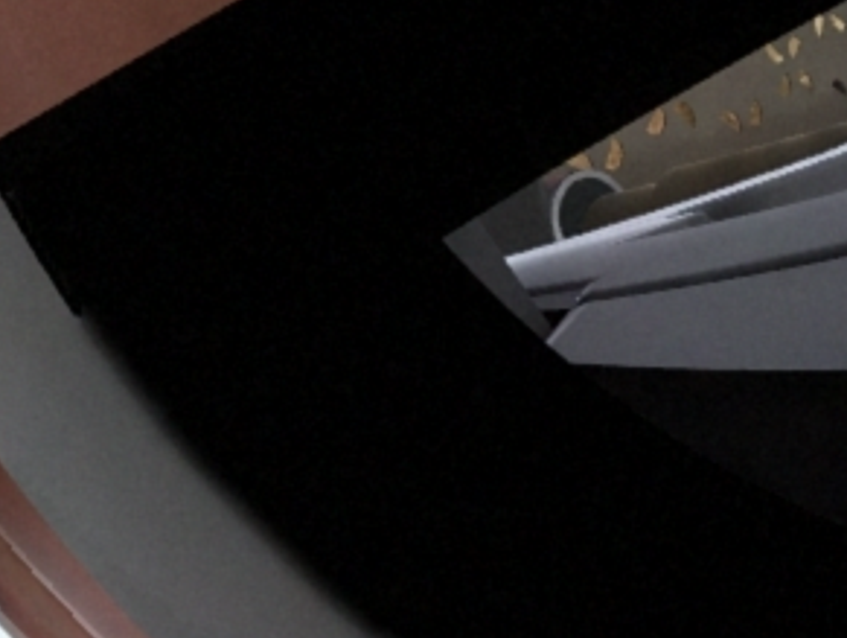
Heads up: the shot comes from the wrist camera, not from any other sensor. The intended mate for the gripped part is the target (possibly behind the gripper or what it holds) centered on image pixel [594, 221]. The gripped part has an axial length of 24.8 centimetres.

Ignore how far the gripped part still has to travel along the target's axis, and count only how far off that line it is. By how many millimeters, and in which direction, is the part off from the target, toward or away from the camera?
2.1 mm away from the camera

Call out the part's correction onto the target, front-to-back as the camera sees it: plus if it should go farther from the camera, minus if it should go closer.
-2.1 mm

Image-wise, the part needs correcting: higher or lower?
Higher

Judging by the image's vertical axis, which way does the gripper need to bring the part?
Up
